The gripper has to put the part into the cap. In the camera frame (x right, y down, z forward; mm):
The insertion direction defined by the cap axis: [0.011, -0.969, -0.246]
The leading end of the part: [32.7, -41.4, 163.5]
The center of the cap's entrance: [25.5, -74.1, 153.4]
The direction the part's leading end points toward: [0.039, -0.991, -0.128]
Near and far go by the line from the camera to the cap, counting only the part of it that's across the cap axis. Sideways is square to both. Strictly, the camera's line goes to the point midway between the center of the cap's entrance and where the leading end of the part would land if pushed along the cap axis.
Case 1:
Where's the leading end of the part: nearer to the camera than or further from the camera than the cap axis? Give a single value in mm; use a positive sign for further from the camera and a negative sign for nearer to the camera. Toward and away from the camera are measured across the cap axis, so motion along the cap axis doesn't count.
3.0
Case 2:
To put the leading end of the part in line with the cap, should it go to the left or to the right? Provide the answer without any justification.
left
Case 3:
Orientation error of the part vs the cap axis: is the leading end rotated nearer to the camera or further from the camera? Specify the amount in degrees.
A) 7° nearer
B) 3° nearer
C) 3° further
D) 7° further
D
